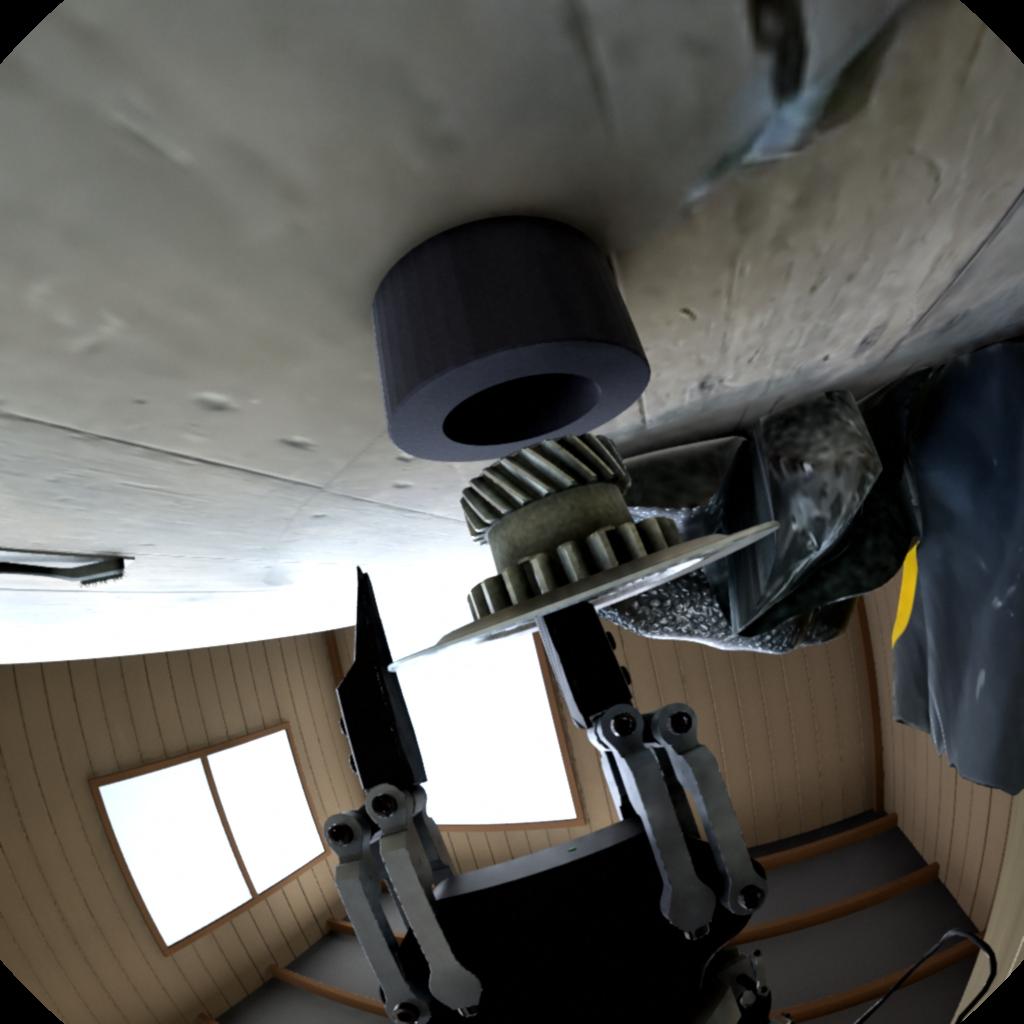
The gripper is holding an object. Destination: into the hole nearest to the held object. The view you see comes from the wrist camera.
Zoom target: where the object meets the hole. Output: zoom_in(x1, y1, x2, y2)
zoom_in(260, 200, 660, 600)
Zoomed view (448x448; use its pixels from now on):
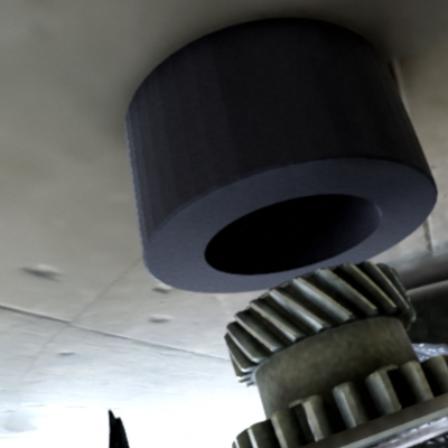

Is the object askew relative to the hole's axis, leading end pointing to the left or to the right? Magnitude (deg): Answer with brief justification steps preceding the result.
Leading end at (310, 303)
30 mm back along its center line: (351, 412)
If it were straight, that would be at (338, 417)
The difference has a component of 13.0 px to the right
At about 4.06 px/mm, that's 13.0 / 4.06 = 3.2 mm
Its tail end leans asin(3.2 / 30) = 6° that way, so its leading end points to the left
Final answer: left, 6 deg

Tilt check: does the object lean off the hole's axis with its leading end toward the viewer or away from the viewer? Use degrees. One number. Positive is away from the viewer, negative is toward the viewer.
5

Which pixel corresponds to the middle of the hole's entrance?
(294, 239)

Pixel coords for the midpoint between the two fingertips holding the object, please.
(194, 386)

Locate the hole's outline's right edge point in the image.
(381, 218)

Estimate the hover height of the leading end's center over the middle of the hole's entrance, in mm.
18.2 mm

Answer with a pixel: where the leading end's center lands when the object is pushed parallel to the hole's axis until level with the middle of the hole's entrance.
(293, 240)
